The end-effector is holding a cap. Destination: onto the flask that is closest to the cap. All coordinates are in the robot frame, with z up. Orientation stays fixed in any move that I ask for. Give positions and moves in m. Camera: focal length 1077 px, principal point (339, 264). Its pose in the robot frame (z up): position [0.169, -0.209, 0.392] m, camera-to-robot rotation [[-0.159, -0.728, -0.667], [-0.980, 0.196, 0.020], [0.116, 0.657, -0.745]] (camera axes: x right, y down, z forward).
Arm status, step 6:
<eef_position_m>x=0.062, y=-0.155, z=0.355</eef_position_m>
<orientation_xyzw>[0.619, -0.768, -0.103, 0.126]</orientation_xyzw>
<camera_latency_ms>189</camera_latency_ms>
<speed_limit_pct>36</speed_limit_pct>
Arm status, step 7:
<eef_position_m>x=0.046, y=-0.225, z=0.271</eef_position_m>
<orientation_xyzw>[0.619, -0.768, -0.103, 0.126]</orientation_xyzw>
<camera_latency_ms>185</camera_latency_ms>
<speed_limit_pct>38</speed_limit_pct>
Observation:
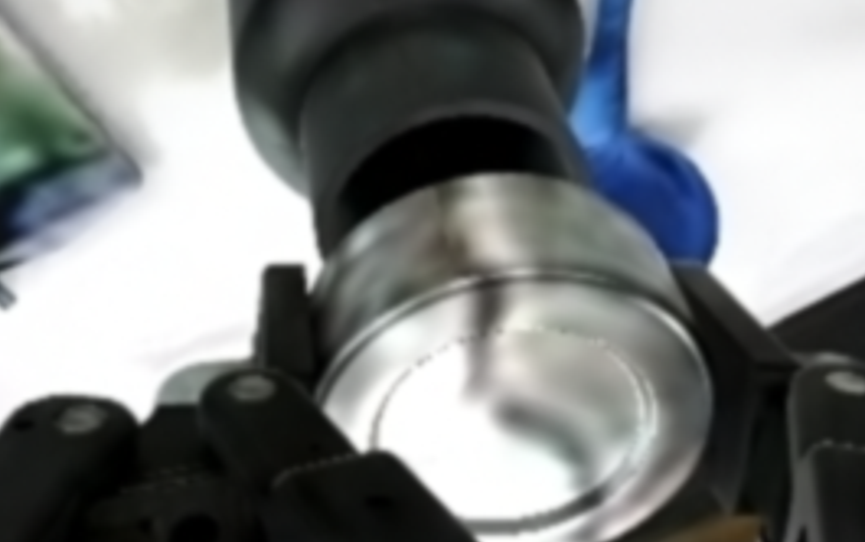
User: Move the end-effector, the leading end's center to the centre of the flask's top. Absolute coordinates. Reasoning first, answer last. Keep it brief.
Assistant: Now at x=0.046, y=-0.225, z=0.271
Move by x=0.000, y=-0.001, z=-0.027
x: 0.046 + 0.000 = 0.046
y: -0.225 - 0.001 = -0.226
z: 0.271 - 0.027 = 0.244
Final answer: x=0.046, y=-0.226, z=0.244

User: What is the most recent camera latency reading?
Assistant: 185 ms
